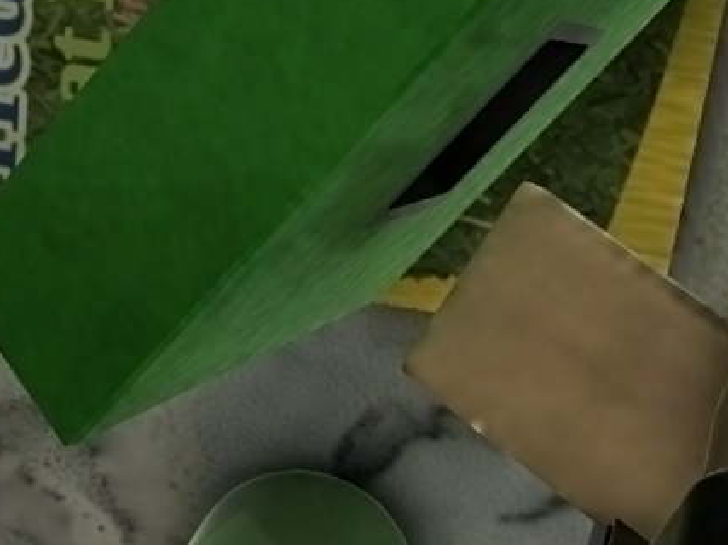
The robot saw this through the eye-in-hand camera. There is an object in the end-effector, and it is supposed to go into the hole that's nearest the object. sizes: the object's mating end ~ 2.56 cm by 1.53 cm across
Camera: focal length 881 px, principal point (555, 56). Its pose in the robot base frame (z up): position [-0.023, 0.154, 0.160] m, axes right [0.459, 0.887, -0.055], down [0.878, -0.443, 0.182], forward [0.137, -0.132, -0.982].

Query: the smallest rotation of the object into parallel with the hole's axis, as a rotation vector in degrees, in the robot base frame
[5, -2, -12]
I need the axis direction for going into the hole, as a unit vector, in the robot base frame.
[-0.90, -0.32, -0.31]
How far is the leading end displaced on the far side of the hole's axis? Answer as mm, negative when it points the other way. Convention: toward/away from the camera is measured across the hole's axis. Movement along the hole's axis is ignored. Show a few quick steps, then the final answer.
Leading end at (473, 269), hole at (493, 123)
Gap along the axis ≈ 12.6 mm
Pushed straight in, it lands at (406, 191)
Its miss has a component of 7.4 px nearer to the camera
Scale that way ≈ 1.76 px/mm
Offset = 7.4 / 1.76 = 4.2 mm
Answer: -4.2
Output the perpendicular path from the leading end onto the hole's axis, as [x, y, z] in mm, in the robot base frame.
[-1.3, 11.7, -8.2]
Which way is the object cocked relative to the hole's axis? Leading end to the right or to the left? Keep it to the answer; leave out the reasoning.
left
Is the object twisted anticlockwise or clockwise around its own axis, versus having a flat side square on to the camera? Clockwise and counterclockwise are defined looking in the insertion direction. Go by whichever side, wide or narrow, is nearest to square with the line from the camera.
anticlockwise
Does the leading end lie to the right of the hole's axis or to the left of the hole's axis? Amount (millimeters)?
13.7 mm left
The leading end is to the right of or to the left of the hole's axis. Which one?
left
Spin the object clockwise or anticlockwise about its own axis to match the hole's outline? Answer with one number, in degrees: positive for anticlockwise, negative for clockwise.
14
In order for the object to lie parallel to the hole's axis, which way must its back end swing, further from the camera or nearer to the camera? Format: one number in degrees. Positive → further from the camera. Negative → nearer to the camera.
1
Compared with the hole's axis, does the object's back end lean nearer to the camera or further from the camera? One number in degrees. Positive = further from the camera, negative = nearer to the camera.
-1
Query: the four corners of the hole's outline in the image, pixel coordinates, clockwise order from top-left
(549, 37), (590, 45), (448, 193), (384, 211)
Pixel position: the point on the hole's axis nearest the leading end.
(559, 195)
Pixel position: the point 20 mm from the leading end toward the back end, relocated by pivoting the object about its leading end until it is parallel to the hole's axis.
(588, 402)
